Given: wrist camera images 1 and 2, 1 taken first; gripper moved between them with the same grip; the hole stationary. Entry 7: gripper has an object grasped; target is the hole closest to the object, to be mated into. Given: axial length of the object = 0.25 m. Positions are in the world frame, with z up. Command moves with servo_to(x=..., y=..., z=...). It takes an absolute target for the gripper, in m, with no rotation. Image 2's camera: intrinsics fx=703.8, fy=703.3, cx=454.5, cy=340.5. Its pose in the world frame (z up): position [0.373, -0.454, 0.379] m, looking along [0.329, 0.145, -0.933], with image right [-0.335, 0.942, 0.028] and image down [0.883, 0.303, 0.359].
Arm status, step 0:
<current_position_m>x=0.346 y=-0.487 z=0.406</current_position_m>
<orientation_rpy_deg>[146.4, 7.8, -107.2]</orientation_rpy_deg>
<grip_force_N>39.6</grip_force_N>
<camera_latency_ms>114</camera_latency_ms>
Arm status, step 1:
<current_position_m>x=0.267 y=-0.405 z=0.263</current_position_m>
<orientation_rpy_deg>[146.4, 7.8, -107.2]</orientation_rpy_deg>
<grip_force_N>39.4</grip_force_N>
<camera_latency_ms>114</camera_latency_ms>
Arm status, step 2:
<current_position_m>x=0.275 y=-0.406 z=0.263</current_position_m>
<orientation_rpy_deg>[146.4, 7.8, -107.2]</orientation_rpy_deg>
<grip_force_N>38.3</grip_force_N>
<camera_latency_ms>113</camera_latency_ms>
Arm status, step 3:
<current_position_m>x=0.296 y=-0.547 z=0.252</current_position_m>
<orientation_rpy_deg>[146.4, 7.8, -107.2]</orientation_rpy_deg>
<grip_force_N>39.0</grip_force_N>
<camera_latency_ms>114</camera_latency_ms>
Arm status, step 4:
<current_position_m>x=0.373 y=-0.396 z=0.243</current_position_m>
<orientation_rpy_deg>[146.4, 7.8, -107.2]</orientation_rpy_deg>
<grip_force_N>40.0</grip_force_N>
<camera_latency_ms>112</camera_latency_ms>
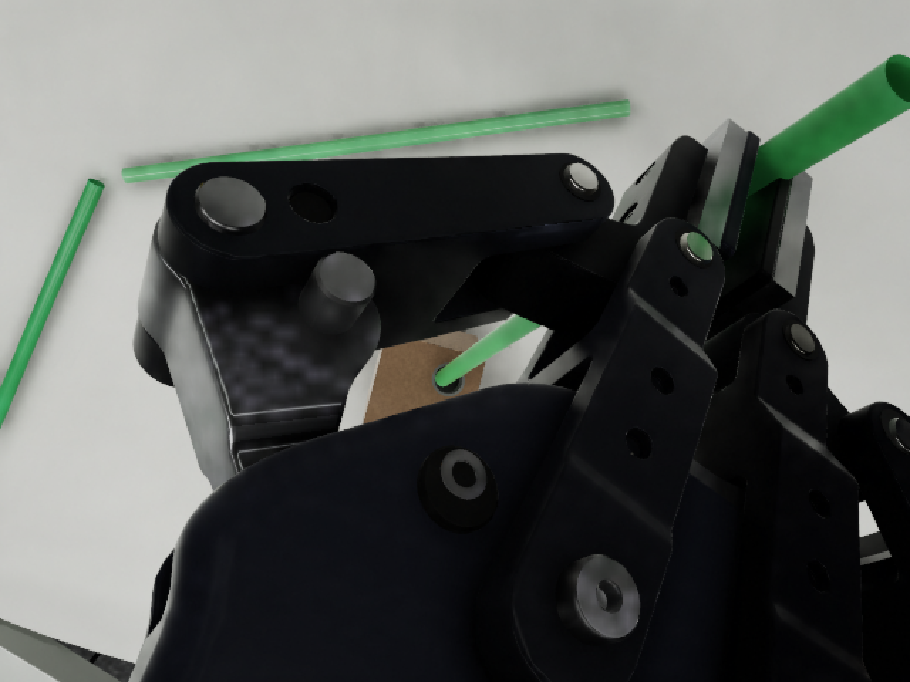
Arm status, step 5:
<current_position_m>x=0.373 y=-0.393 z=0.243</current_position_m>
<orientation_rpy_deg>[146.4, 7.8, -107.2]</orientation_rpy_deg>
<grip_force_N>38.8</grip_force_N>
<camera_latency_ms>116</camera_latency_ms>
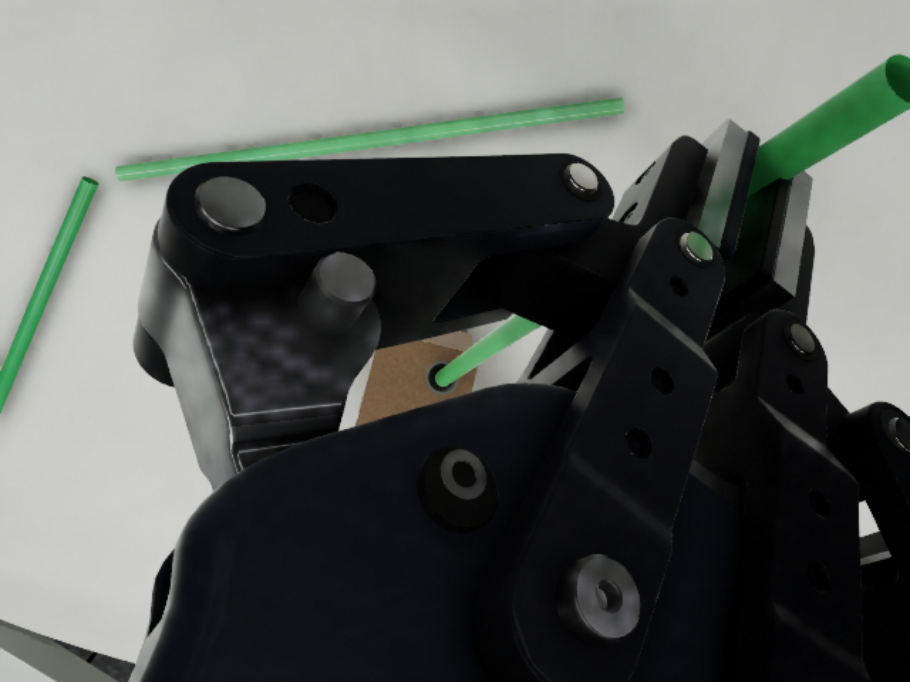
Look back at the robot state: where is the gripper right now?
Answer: x=0.373 y=-0.393 z=0.243
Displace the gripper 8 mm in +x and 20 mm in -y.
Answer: servo_to(x=0.381, y=-0.413, z=0.243)
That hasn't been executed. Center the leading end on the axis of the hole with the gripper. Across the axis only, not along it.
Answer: servo_to(x=0.373, y=-0.393, z=0.243)
